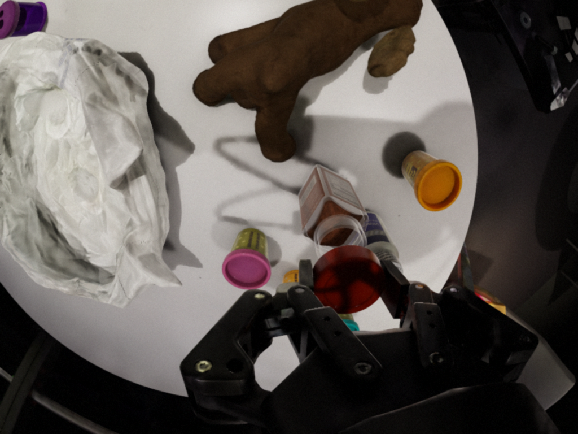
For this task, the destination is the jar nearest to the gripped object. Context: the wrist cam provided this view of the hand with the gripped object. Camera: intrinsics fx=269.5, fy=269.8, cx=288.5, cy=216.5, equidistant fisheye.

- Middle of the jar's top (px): (341, 247)
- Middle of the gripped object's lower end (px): (346, 274)
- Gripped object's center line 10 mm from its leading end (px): (349, 285)
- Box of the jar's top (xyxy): [315, 225, 366, 267]
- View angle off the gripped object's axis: 40°
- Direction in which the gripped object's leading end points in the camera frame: [0.02, -0.44, 0.90]
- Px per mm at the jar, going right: 1.4
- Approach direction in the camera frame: [-0.01, -0.51, 0.86]
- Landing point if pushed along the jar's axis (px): (338, 244)
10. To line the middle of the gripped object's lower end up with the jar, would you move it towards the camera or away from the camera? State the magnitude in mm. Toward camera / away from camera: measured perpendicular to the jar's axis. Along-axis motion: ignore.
3.3 mm away
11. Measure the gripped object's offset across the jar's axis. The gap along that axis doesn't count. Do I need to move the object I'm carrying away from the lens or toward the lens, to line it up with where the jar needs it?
I need to move it away from the lens.
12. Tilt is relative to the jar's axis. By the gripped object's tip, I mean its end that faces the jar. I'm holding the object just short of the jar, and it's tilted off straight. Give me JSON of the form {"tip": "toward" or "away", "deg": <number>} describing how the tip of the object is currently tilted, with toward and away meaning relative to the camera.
{"tip": "away", "deg": 5}
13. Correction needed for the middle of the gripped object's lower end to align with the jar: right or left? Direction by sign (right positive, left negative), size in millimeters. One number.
1.8
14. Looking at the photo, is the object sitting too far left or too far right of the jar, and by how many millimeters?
Too far left, 1.8 mm
